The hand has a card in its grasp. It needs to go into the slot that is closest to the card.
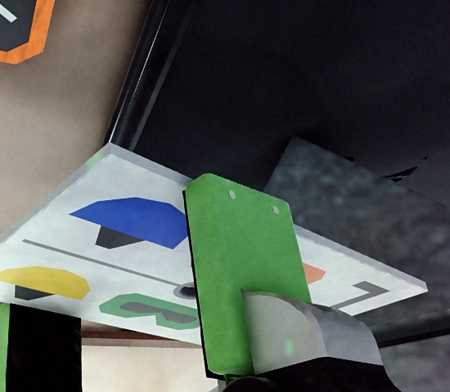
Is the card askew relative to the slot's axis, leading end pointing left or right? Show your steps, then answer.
Leading end at [319, 321]
50 mm back along its center line: [209, 289]
If it were straight, that would be at [257, 274]
The difference has a component of 53.1 px left
At about 3.52 px/mm, that's 53.1 / 3.52 = 15.1 mm
Its rear end leans asin(15.1 / 50) = 18° that way, so its leading end points right
Answer: right
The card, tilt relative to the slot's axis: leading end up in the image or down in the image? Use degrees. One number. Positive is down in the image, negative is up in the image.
0
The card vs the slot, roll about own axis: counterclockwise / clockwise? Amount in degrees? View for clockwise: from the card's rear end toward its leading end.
clockwise, 1°
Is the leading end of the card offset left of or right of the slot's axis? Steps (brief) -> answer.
Leading end at [319, 321], slot at [348, 342]
Gap along the axis ≈ 31.7 mm
Pushed straight in, it lands at [346, 342]
Its miss has a component of 2.2 px left
Scale that way ≈ 2.8 px/mm
Offset = 2.2 / 2.8 = 0.8 mm
Answer: left
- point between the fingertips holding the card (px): [118, 228]
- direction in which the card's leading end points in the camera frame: [0.79, 0.31, 0.54]
